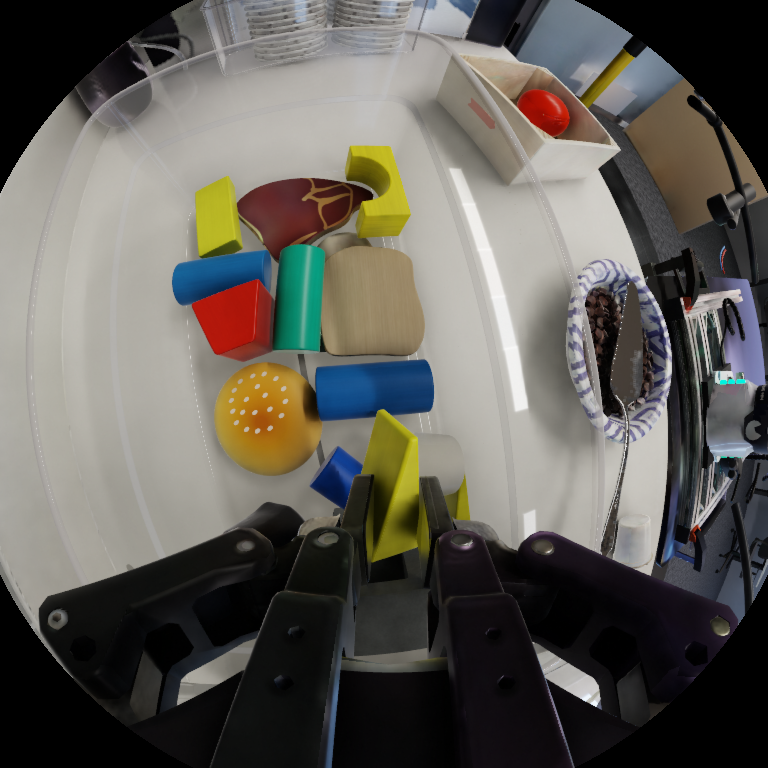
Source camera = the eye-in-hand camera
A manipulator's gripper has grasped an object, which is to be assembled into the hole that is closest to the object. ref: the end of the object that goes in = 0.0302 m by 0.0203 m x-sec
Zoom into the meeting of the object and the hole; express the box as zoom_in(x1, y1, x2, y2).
zoom_in(210, 370, 500, 660)
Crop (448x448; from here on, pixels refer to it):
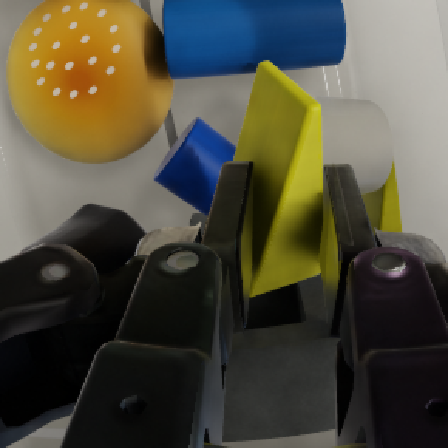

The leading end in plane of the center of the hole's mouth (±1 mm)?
No

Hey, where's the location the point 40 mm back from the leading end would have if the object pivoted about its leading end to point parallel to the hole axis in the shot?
(245, 103)

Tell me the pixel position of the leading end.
(265, 249)

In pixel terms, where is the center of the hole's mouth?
(261, 295)

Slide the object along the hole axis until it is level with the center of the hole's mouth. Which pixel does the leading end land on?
(273, 298)

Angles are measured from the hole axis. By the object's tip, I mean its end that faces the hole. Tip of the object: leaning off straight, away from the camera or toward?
Away

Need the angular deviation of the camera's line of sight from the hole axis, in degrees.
56 degrees

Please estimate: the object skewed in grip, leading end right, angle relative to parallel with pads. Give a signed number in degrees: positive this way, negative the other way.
6

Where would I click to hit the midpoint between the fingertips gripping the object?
(282, 199)

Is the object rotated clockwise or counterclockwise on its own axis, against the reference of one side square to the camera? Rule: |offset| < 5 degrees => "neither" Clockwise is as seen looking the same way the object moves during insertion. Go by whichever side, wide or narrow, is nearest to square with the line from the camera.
Counterclockwise

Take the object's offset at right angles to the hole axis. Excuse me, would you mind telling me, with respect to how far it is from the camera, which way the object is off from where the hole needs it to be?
Too near the camera

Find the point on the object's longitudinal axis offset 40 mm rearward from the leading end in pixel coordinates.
(249, 117)

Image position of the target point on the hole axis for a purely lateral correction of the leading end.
(254, 246)

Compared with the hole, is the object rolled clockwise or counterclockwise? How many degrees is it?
Counterclockwise, 16 degrees

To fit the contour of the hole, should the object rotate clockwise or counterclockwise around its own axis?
Clockwise

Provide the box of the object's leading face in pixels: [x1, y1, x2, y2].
[215, 208, 325, 299]
